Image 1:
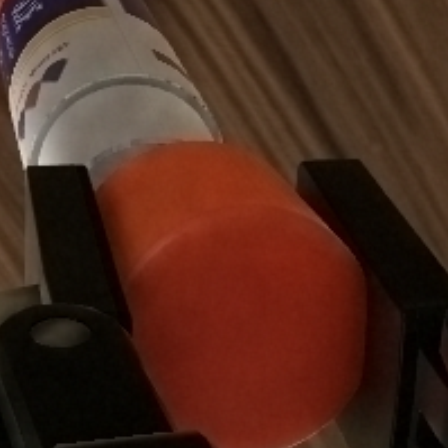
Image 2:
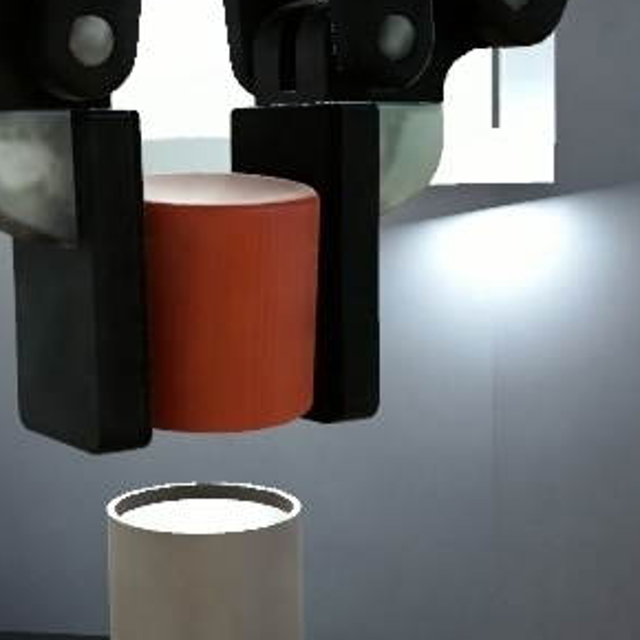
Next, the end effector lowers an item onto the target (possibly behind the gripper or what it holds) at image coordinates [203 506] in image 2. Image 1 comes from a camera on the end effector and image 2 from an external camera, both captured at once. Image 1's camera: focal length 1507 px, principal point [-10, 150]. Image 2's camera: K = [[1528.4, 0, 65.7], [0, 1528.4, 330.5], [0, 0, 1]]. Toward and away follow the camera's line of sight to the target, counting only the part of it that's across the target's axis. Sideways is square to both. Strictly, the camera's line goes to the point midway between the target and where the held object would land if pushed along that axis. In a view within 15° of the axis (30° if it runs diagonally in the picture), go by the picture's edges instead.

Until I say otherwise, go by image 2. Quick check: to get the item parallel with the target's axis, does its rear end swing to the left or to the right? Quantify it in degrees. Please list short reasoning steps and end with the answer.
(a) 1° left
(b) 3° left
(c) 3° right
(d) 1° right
Leading end at [198, 398]
20 mm back along its center line: [203, 234]
If it were straight, that would be at [194, 231]
The difference has a component of 8.9 px to the right
At about 8.59 px/mm, that's 8.9 / 8.59 = 1.0 mm
Its rear end leans asin(1.0 / 20) = 3° that way, so its leading end points to the left
Answer: b
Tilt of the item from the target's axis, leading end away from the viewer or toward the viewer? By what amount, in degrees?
6° away
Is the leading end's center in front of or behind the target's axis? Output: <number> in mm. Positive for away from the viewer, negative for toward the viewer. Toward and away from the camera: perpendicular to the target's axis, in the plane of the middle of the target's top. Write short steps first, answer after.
Image 2: leading end at [198, 398], target at [203, 506]
Image 1: leading end at [190, 254], target at [150, 227]
Let g be the gap along the axis, d the offset away from image 2's camera, and s the offset to the right in image 2
s ≈ -0.2 mm
In image 2 it looks 12.8 mm out along the axis: 0.97 g + 0.26 d = 12.8
In image 1 it looks 3.0 mm across the axis (right is positive): -0.8 d - 0.61 s = 3.0
Solving: g = 14.2 mm, d = -3.6 mm
Answer: -3.6
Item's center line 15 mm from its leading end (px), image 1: [219, 301]
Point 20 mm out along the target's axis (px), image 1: [180, 302]
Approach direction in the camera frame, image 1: [-0.07, -0.36, 0.93]
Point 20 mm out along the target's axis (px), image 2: [199, 345]
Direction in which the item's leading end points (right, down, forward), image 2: [-0.01, 0.97, 0.25]
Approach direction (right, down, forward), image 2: [0.04, 0.99, 0.15]
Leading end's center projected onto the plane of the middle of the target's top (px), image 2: [201, 513]
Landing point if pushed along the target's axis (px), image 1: [167, 204]
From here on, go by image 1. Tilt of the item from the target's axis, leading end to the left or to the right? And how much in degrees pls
3° left
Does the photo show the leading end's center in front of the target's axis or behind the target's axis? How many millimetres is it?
1.9 mm in front
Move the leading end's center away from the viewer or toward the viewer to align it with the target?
Away
